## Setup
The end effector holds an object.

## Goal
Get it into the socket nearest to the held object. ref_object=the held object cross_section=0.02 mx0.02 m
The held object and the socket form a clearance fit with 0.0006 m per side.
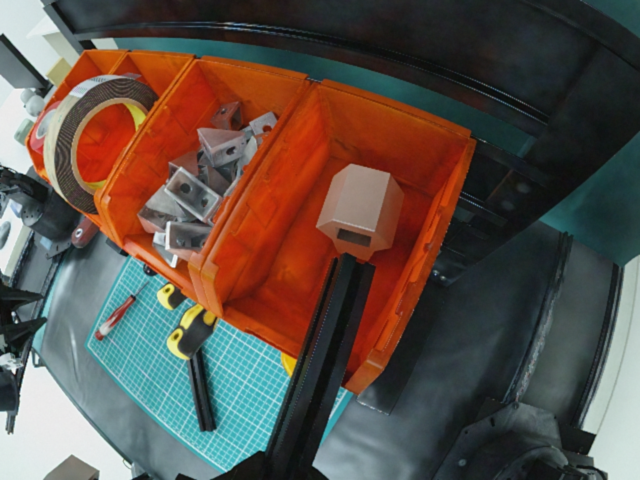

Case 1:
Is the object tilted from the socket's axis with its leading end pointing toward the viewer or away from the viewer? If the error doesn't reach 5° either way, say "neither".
Away

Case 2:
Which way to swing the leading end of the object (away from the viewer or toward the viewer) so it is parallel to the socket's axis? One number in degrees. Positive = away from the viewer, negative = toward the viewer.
-6

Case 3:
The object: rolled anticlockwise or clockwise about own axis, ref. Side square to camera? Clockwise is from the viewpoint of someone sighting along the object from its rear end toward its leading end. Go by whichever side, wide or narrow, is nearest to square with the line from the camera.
Clockwise

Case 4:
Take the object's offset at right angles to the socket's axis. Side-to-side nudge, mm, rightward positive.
-4.2 mm

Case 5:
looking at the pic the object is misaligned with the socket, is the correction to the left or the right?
to the left

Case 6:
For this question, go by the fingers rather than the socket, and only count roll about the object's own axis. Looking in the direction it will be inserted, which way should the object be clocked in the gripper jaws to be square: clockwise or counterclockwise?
Counterclockwise

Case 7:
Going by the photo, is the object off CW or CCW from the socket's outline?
It's off 27° CW.

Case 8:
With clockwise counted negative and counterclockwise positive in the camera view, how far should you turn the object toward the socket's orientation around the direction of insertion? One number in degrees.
+27°
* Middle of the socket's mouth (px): (353, 237)
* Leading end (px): (353, 262)
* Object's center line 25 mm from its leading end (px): (340, 304)
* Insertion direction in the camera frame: [0.31, -0.91, 0.26]

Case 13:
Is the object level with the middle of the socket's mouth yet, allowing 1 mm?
No
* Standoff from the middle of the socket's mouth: 1.48 cm
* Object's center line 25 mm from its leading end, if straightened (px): (339, 305)
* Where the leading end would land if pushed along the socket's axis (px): (360, 238)
